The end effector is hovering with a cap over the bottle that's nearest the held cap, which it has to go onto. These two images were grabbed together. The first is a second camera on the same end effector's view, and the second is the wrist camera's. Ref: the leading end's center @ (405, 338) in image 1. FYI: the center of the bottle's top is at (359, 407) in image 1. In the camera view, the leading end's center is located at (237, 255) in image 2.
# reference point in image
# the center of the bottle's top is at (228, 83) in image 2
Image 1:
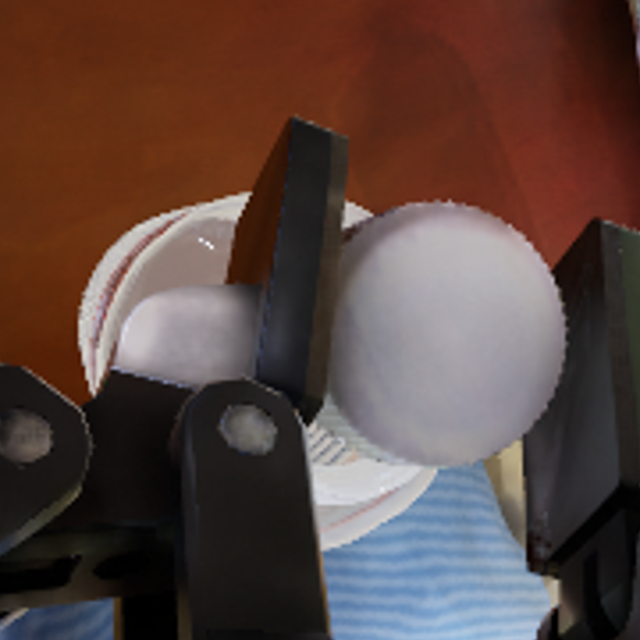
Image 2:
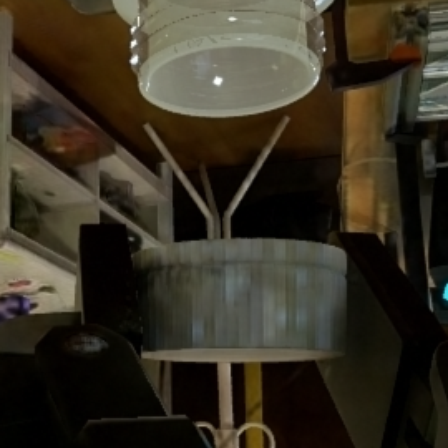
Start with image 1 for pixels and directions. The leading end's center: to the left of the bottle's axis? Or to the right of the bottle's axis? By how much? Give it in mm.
0.5 mm right
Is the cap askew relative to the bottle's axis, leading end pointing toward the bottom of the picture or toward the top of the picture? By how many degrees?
6° down
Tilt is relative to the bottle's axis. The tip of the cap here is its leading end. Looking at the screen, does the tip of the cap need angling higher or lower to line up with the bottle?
Higher
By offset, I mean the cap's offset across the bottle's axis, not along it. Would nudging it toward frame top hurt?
Yes
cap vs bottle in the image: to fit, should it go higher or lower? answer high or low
low
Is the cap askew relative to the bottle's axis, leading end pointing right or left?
Left
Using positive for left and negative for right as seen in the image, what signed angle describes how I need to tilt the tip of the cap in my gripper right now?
-2°
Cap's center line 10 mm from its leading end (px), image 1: (431, 334)
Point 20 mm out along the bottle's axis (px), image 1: (397, 424)
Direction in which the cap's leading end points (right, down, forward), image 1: [-0.29, 0.08, 0.95]
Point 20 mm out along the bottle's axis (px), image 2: (232, 220)
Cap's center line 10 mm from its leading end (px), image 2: (238, 324)
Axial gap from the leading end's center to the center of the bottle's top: 22.1 mm
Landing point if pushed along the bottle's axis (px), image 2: (232, 112)
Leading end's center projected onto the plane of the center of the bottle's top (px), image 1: (362, 329)
